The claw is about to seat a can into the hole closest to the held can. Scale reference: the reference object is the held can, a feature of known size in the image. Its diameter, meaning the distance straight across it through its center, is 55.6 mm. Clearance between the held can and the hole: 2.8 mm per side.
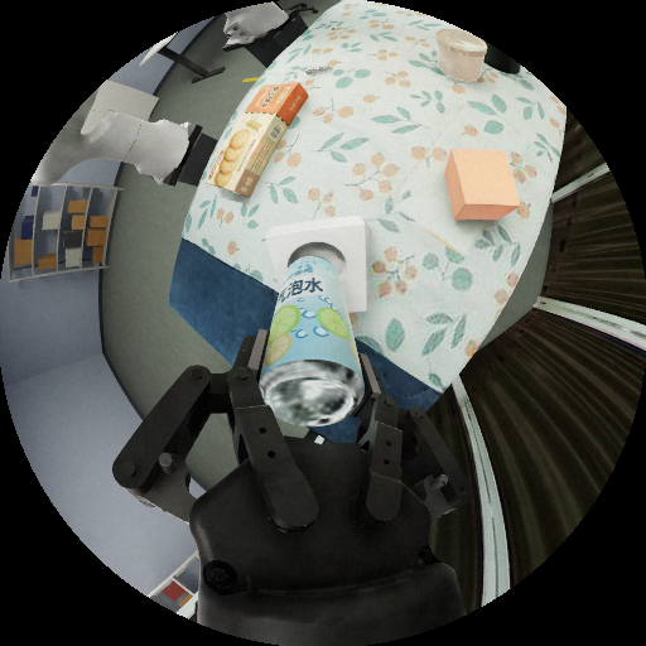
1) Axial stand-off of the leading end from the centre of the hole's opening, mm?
Unclear from this far: about 0 to 15 mm. A closer look would help.
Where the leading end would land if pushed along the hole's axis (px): (311, 275)
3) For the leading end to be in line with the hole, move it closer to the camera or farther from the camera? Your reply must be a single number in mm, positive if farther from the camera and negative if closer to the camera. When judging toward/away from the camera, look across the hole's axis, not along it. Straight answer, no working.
-8
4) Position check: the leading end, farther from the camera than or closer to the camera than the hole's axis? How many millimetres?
Farther, 8 mm
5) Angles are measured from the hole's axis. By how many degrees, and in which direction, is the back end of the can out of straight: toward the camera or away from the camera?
8°, toward the camera
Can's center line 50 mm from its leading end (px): (311, 304)
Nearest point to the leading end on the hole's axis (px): (317, 272)
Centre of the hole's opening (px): (317, 269)
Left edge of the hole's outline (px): (287, 268)
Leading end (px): (311, 278)
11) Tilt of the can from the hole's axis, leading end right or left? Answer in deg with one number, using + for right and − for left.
-1
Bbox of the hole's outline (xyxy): [287, 241, 346, 293]
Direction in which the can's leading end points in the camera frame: [-0.04, -0.59, 0.81]
